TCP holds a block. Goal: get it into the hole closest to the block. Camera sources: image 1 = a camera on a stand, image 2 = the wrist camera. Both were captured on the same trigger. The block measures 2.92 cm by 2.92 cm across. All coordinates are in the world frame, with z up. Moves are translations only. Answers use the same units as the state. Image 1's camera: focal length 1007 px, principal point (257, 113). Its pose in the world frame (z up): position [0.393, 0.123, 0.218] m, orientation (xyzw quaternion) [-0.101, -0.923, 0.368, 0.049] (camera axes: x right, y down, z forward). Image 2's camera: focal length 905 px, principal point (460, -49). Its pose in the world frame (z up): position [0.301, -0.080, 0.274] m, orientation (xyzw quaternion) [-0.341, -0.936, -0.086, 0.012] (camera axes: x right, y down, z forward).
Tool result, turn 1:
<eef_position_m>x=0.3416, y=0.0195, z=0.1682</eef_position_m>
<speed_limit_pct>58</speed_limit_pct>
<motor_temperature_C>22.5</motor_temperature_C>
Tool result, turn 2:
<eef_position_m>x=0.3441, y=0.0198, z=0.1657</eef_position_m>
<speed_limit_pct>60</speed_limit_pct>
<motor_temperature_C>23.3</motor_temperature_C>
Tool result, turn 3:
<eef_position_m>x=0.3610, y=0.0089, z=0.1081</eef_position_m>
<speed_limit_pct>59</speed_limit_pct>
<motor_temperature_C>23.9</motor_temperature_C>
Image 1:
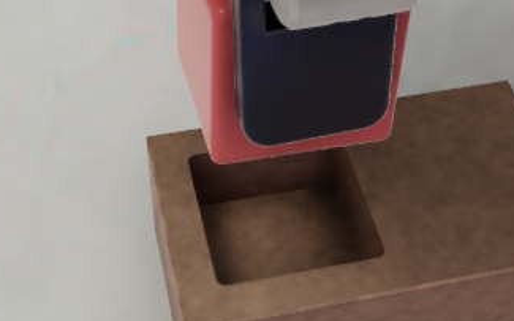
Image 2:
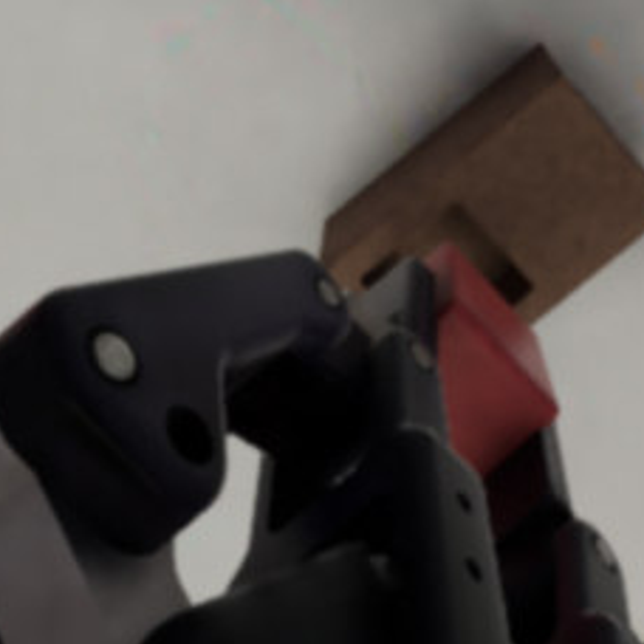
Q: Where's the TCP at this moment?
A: x=0.3610, y=0.0089, z=0.1081
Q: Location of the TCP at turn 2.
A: x=0.3441, y=0.0198, z=0.1657
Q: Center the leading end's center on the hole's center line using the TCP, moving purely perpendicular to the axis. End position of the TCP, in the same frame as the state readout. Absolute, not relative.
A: x=0.3605, y=0.0125, z=0.1081
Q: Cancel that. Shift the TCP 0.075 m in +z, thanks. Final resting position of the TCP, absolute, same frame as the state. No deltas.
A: x=0.3610, y=0.0089, z=0.1831
